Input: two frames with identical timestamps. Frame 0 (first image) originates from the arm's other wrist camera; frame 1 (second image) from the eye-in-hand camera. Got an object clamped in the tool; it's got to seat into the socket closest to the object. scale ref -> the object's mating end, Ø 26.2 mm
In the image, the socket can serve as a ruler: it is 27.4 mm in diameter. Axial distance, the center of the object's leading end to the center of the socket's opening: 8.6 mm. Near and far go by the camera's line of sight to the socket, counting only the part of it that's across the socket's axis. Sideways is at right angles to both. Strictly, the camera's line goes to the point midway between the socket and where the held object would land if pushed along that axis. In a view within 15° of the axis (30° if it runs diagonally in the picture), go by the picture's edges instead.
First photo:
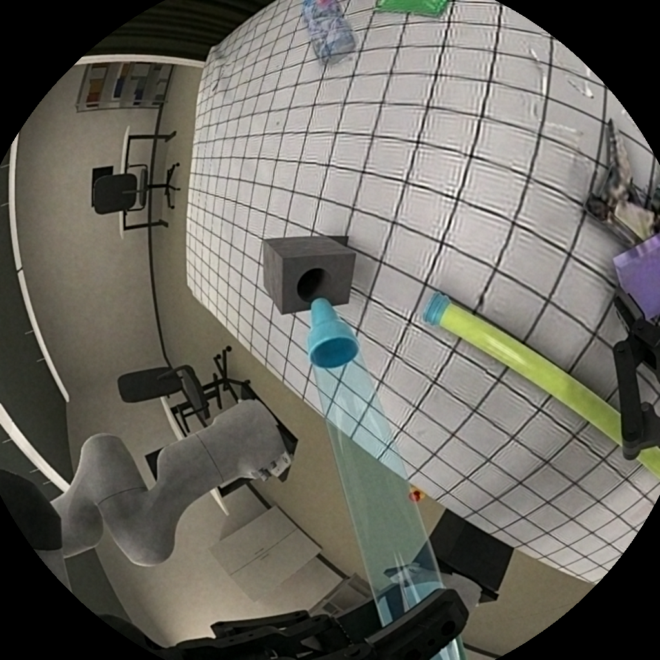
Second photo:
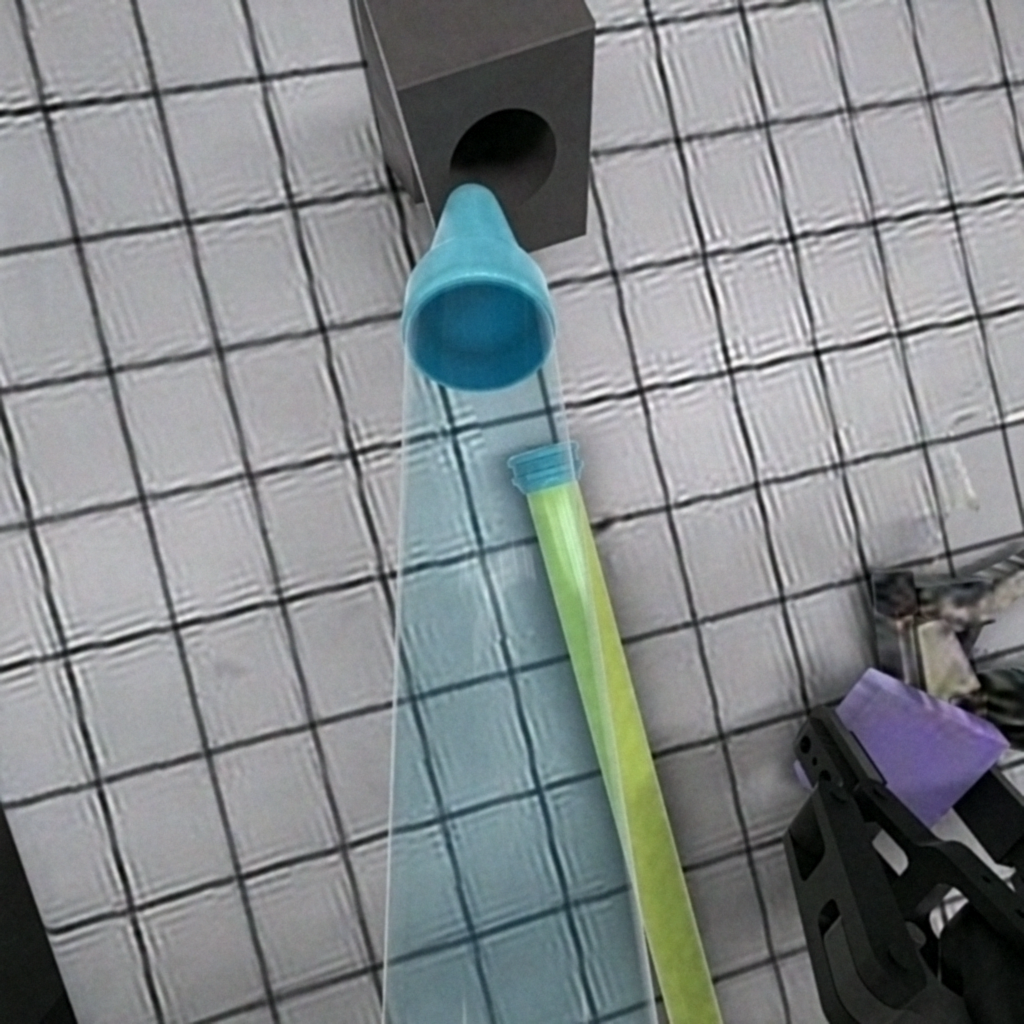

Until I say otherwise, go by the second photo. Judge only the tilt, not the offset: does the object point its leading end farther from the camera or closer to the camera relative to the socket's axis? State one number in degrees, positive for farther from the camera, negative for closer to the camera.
14
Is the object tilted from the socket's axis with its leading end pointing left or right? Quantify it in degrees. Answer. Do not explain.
9° right
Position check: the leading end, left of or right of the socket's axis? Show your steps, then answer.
Leading end at (472, 207), socket at (503, 165)
Gap along the axis ≈ 8.6 mm
Pushed straight in, it lands at (462, 181)
Its miss has a component of 44.0 px left
Scale that way ≈ 4.12 px/mm
Offset = 44.0 / 4.12 = 10.7 mm
Answer: left
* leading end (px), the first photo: (319, 304)
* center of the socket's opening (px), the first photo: (314, 285)
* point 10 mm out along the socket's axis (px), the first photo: (320, 291)
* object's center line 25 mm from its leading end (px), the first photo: (327, 329)
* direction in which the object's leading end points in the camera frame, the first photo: [-0.23, -0.72, 0.66]
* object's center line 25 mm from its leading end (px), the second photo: (476, 274)
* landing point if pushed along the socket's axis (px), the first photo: (314, 298)
